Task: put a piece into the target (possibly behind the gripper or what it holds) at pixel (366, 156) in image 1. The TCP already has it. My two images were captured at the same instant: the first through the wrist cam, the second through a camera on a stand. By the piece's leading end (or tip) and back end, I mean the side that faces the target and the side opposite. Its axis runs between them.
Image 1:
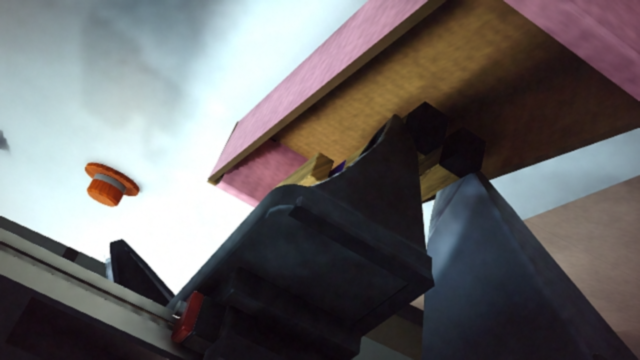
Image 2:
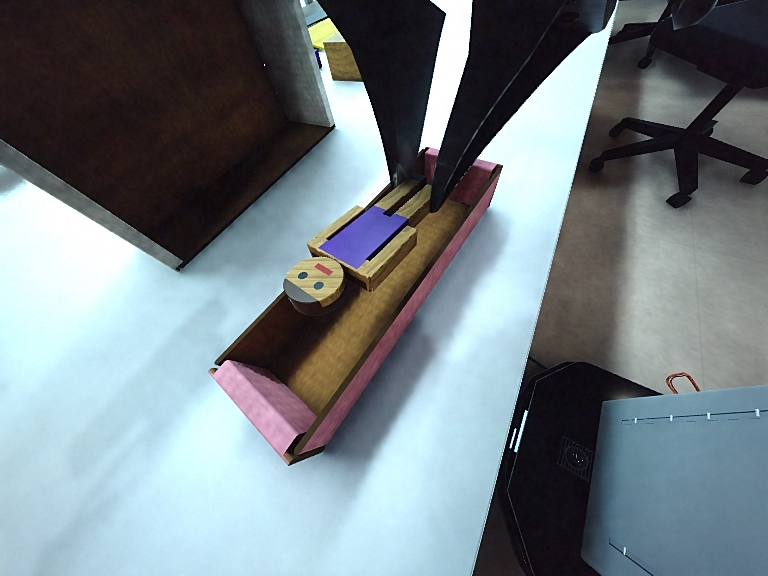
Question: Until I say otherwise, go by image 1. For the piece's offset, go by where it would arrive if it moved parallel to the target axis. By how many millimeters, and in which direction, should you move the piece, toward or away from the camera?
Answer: 2 mm toward the camera
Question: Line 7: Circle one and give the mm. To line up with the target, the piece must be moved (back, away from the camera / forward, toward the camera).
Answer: Forward, toward the camera, 2 mm
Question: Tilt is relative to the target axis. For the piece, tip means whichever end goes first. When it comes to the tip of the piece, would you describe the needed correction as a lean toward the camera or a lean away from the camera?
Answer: Toward
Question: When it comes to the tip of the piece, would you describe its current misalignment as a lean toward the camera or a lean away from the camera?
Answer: Away
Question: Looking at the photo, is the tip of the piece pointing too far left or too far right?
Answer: It's pointing too far left.
